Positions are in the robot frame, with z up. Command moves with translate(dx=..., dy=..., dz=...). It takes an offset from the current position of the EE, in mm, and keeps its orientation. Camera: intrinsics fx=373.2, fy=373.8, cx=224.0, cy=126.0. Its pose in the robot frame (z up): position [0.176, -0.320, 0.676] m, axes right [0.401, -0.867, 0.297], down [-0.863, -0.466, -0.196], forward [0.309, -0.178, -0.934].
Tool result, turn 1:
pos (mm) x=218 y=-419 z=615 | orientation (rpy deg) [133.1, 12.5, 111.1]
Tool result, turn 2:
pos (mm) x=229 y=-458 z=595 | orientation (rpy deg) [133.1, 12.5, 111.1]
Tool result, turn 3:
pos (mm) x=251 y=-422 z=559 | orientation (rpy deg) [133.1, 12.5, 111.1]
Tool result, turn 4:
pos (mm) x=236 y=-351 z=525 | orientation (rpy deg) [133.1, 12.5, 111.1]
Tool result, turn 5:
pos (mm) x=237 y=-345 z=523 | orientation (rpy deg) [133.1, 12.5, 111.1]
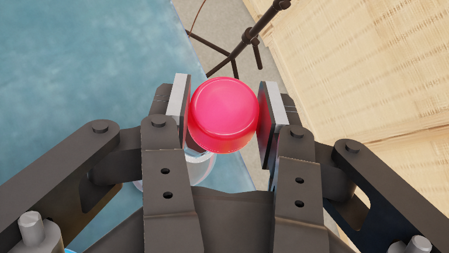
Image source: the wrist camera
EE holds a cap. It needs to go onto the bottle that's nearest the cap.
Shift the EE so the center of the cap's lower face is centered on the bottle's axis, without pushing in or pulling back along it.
translate(dx=7, dy=-3, dz=0)
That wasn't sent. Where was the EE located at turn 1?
x=218 y=-419 z=615
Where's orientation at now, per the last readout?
[133.1, 12.5, 111.1]
